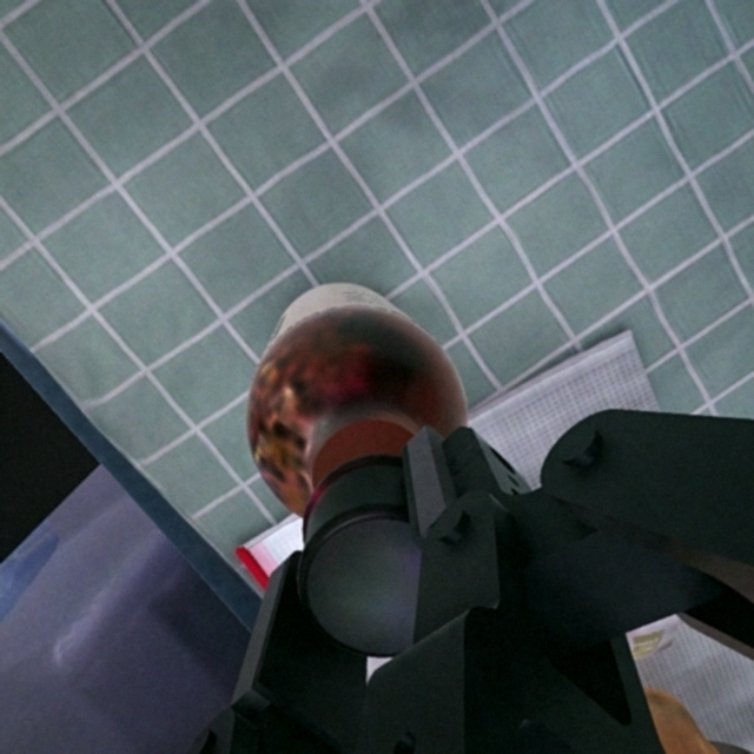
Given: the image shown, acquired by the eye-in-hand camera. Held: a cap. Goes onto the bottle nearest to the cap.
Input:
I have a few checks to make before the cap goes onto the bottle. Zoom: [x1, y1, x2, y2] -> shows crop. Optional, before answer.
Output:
[260, 400, 590, 730]
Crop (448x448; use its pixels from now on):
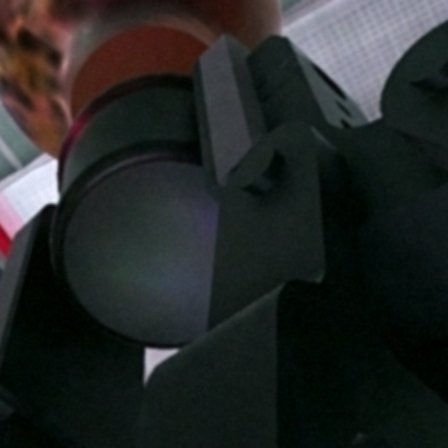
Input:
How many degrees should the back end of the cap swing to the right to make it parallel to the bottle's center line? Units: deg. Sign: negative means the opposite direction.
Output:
7
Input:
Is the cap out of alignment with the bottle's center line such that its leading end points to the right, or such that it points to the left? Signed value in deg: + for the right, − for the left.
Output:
7
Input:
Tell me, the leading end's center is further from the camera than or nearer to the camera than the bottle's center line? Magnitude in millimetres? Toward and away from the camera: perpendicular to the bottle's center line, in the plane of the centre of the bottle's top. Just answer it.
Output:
8.4 mm further
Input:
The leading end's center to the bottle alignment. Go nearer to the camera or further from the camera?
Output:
Nearer
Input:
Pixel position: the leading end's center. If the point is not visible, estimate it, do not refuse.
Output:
(167, 173)
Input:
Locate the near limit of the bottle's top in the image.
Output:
(133, 27)
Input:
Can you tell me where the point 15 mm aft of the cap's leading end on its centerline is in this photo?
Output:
(166, 229)
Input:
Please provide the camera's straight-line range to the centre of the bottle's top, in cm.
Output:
12.6 cm
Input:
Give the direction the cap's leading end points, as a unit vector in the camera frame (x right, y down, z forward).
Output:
[0.01, -0.24, 0.97]
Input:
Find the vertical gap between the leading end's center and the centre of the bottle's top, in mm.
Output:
7.6
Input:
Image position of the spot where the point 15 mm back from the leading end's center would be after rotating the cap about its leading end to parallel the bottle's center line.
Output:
(179, 227)
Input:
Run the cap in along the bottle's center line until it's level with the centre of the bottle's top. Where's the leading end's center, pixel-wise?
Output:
(161, 151)
